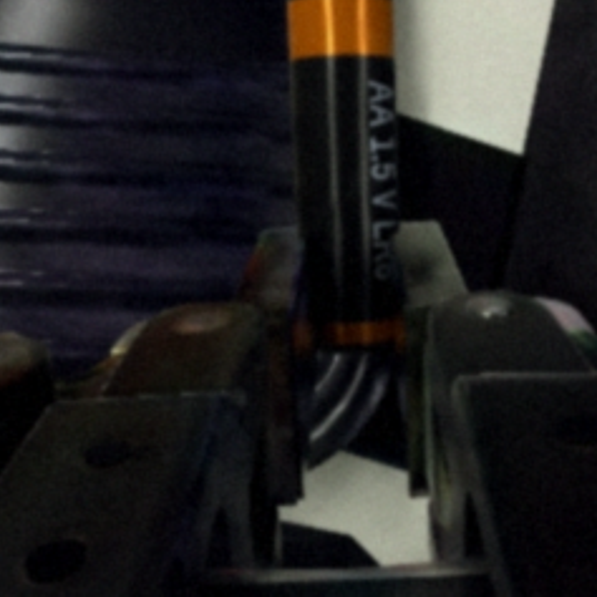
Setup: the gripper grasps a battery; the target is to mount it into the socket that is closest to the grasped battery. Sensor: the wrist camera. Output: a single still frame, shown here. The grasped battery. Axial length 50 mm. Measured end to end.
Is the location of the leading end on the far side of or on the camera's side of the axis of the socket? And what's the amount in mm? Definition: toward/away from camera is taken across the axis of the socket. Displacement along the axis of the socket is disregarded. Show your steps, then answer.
Leading end at (352, 352), socket at (308, 572)
Gap along the axis ≈ 32.6 mm
Pushed straight in, it lands at (294, 560)
Its miss has a component of 7.1 px away from the camera
Scale that way ≈ 3.74 px/mm
Offset = 7.1 / 3.74 = 1.9 mm
Final answer: 1.9 mm to the far side
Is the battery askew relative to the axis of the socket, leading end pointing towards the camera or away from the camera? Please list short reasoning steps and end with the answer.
If it were straight, the battery would be seen about 74° from end-on
It's seen about 76° from end-on
Its back end leans 76 - 74 = 2° away from the camera, so its leading end points towards the camera
Final answer: towards
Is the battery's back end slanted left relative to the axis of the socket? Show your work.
Leading end at (352, 352)
30 mm back along its center line: (348, 138)
If it were straight, that would be at (410, 145)
The difference has a component of 62.1 px left
At about 7.32 px/mm, that's 62.1 / 7.32 = 8.5 mm
Its back end leans asin(8.5 / 30) = 16° that way, so its leading end points right
Final answer: yes
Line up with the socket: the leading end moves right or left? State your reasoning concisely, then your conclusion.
Leading end at (352, 352), socket at (308, 572)
Gap along the axis ≈ 32.6 mm
Pushed straight in, it lands at (294, 560)
Its miss has a component of 16.8 px left
Scale that way ≈ 6.89 px/mm
Offset = 16.8 / 6.89 = 2.4 mm
Final answer: right
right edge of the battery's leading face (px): (400, 352)
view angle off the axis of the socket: 59 degrees
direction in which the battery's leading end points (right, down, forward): [0.02, 1.00, 0.09]
